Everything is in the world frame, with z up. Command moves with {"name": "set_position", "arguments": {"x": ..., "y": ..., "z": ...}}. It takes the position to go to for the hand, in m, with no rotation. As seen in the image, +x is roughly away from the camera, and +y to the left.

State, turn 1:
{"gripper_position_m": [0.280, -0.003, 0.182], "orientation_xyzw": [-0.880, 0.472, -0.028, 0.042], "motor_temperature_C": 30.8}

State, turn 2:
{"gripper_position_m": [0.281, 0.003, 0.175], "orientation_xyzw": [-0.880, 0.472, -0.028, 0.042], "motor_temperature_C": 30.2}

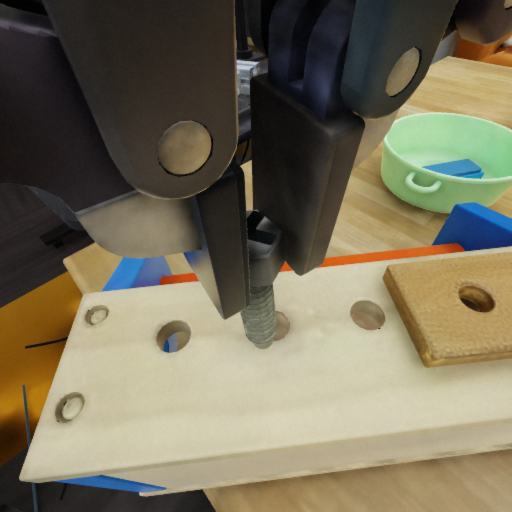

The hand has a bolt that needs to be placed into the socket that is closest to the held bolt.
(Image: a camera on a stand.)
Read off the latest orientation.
[-0.880, 0.472, -0.028, 0.042]

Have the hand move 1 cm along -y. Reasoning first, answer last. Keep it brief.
Now at [0.281, 0.003, 0.175]
Move by [0.000, -0.010, 0.000]
x: 0.281 + 0.000 = 0.281
y: 0.003 - 0.010 = -0.007
z: 0.175 + 0.000 = 0.175
Answer: {"name": "set_position", "arguments": {"x": 0.281, "y": -0.007, "z": 0.175}}

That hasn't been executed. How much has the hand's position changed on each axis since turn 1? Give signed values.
[0.001, 0.006, -0.007]

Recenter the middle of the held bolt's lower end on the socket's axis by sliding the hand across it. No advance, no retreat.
{"name": "set_position", "arguments": {"x": 0.293, "y": 0.000, "z": 0.175}}
